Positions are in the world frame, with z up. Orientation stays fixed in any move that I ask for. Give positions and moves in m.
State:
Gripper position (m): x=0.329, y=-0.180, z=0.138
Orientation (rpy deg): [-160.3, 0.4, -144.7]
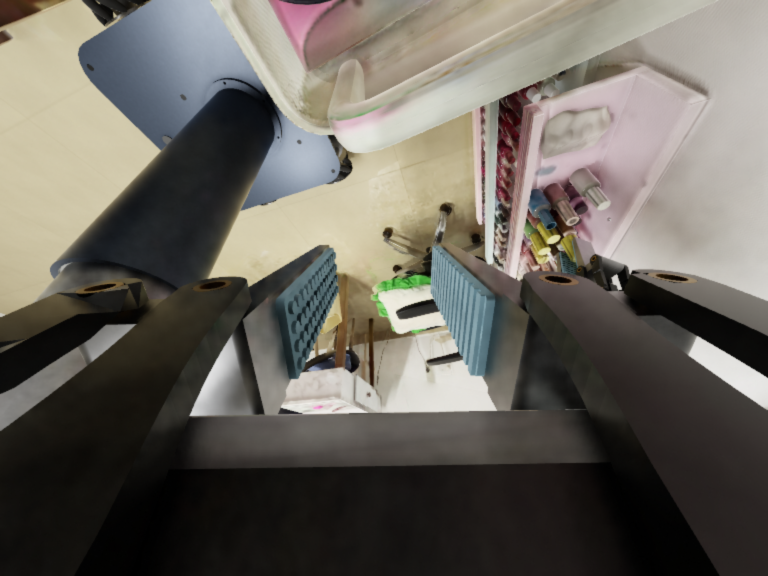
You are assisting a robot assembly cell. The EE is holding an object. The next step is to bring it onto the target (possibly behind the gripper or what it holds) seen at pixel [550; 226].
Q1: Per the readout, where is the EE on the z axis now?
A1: 0.138 m
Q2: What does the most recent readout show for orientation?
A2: [-160.3, 0.4, -144.7]
